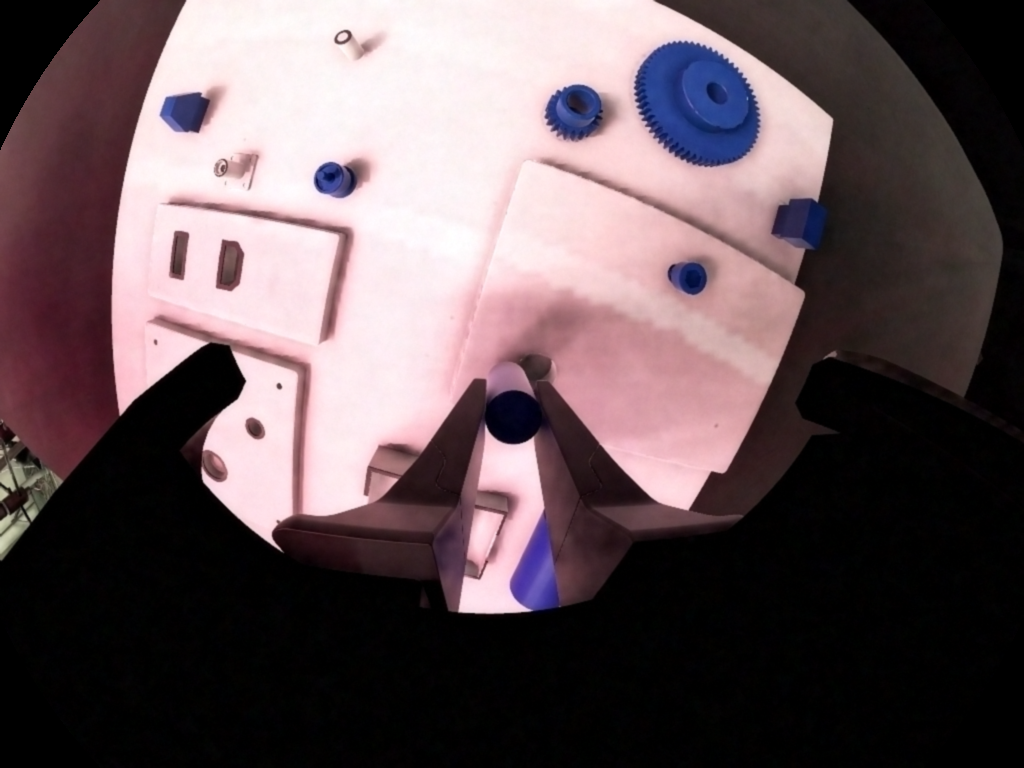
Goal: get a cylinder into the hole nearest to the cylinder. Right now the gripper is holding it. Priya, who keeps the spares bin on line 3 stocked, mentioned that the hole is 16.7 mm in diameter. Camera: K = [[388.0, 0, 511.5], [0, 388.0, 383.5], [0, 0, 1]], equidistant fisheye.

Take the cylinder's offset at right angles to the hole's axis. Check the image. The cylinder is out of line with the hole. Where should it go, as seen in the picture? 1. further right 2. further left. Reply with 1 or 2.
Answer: 1
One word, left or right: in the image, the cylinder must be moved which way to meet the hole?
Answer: right
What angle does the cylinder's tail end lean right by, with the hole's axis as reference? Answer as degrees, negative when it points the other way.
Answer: 1.8
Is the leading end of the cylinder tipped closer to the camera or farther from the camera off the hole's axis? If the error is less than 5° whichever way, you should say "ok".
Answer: farther
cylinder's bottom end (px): [506, 380]
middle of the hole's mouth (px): [536, 373]
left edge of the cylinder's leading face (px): [487, 385]
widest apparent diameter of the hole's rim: 40 px
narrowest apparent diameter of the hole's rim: 38 px
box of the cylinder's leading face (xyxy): [486, 361, 526, 400]
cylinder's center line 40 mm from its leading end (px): [511, 408]
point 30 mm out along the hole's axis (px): [545, 401]
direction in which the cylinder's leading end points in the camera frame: [-0.05, -0.21, 0.98]
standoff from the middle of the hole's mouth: 4.8 mm
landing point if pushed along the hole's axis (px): [506, 377]
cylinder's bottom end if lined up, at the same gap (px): [537, 376]
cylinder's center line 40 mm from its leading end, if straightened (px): [510, 425]
